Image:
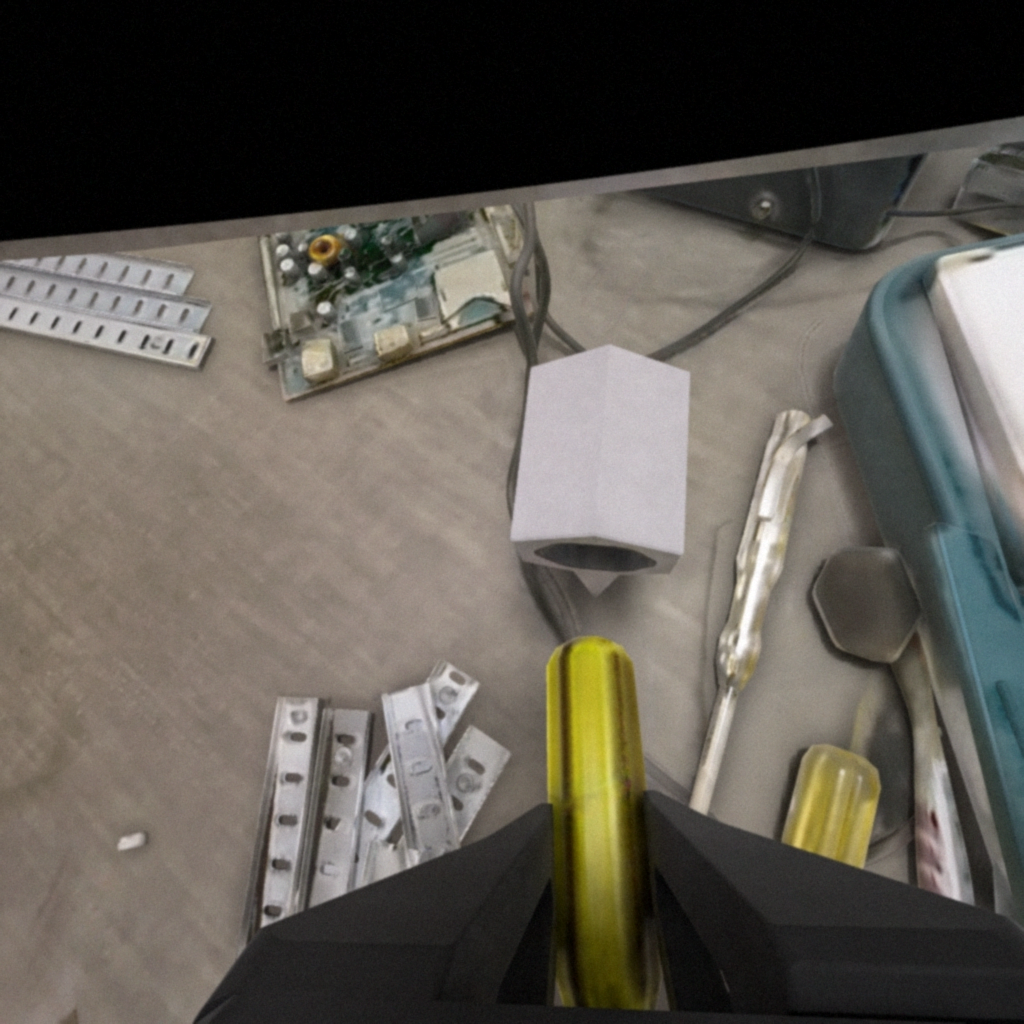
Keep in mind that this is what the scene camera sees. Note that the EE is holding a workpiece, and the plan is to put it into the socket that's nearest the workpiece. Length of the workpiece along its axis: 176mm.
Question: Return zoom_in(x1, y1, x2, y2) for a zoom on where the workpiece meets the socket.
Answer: zoom_in(370, 424, 970, 1024)
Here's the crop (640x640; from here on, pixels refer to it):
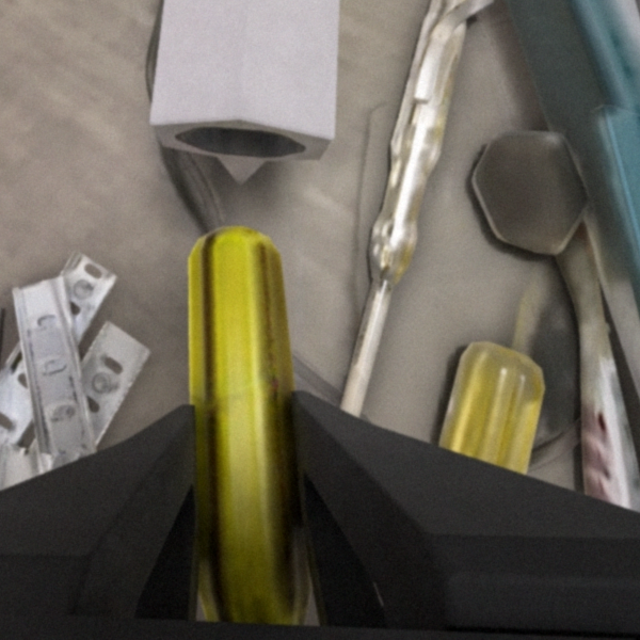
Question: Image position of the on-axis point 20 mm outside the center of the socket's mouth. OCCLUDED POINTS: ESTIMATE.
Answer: (232, 233)
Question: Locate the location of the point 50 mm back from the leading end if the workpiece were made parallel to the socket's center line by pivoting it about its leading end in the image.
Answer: (211, 493)
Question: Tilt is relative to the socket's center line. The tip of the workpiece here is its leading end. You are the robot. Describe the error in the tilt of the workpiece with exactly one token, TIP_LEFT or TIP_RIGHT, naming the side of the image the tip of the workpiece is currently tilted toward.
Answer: TIP_LEFT
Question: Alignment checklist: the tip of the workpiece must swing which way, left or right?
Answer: right
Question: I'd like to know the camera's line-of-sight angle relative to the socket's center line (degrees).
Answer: 78 degrees
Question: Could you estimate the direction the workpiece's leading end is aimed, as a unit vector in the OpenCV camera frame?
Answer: [-0.01, -0.88, 0.47]
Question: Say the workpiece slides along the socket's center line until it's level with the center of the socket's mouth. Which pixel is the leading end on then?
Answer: (238, 142)
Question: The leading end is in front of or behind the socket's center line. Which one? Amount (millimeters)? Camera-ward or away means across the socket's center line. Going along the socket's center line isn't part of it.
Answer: in front, 0.7 mm
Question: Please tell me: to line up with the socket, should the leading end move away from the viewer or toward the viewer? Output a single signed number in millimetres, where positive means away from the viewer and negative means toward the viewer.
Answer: 0.7
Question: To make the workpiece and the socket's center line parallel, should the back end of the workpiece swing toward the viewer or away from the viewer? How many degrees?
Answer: away, 11 degrees
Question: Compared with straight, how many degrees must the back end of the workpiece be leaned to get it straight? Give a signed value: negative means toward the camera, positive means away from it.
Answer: +11°
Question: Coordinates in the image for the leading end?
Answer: (231, 230)
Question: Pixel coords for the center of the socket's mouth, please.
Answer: (239, 143)
